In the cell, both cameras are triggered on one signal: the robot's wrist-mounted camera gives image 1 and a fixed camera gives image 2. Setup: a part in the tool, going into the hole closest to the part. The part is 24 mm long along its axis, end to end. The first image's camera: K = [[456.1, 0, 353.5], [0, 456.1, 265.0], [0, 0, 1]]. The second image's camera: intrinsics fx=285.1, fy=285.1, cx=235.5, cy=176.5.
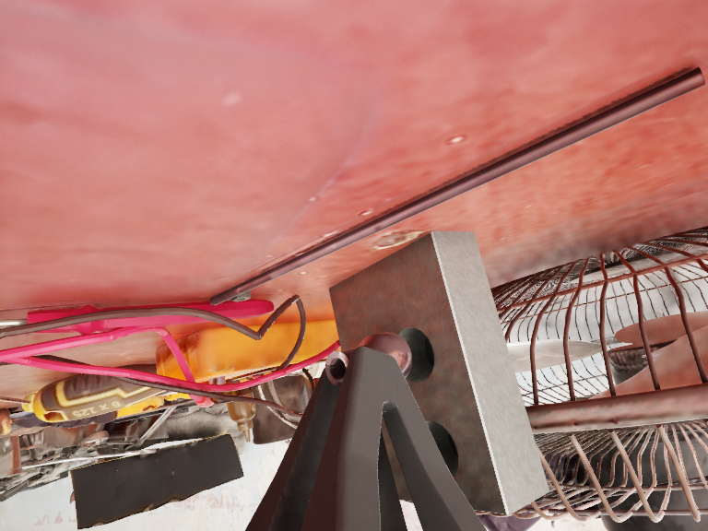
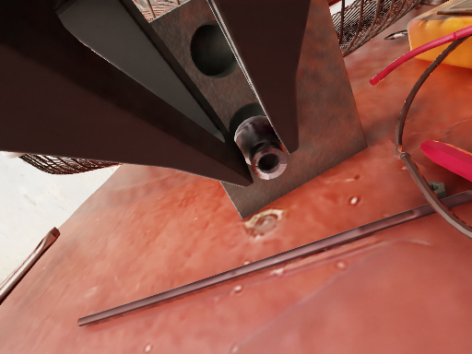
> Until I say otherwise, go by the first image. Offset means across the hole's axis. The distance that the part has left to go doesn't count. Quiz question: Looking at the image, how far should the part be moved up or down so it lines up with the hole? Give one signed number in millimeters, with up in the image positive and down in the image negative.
-0.7 mm

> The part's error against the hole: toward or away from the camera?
Toward

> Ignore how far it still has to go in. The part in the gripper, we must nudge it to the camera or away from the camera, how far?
Away from the camera, 1.8 mm.

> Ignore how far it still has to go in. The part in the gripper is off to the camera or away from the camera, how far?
To the camera, 1.8 mm.

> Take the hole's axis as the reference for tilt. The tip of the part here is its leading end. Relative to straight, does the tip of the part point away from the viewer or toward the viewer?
away

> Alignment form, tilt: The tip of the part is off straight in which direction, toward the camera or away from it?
The tip is off straight by 11° away from the camera.
